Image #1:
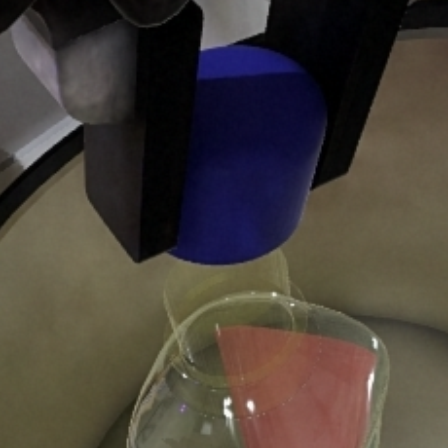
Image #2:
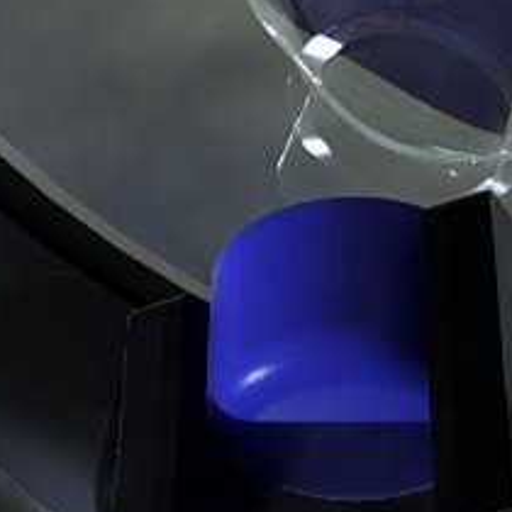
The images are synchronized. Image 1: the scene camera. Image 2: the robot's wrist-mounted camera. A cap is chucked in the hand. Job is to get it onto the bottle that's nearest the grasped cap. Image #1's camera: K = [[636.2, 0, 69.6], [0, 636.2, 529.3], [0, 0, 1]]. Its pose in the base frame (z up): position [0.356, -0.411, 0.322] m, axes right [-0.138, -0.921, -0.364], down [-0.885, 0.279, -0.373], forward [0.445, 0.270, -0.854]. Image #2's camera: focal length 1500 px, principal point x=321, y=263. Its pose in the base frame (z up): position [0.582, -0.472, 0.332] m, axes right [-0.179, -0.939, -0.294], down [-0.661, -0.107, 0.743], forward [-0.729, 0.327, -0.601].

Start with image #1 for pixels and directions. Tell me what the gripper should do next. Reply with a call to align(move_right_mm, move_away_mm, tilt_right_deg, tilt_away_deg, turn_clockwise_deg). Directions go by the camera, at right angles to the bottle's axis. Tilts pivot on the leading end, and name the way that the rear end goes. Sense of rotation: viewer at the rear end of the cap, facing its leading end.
align(-2.0, -3.8, -16, 3, 0)
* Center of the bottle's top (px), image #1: x=223, y=281
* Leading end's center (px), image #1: x=217, y=202
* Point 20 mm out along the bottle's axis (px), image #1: x=205, y=203
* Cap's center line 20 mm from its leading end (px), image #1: x=233, y=95
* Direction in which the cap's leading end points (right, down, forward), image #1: [0.09, 0.37, 0.92]
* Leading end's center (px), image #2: x=354, y=285
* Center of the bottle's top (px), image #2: x=378, y=201
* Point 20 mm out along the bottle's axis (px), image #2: x=329, y=330
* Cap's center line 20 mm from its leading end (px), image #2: x=354, y=442
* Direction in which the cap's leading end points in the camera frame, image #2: [0.01, -0.79, 0.61]
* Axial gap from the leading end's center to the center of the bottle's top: 16.2 mm
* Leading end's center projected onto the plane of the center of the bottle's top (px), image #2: x=392, y=181
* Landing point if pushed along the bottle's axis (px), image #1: x=230, y=265

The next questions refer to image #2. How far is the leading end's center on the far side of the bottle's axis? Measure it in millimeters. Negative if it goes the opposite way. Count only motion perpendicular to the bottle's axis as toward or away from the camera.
-4.2

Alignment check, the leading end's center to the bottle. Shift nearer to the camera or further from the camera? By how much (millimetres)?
Further, 4.2 mm
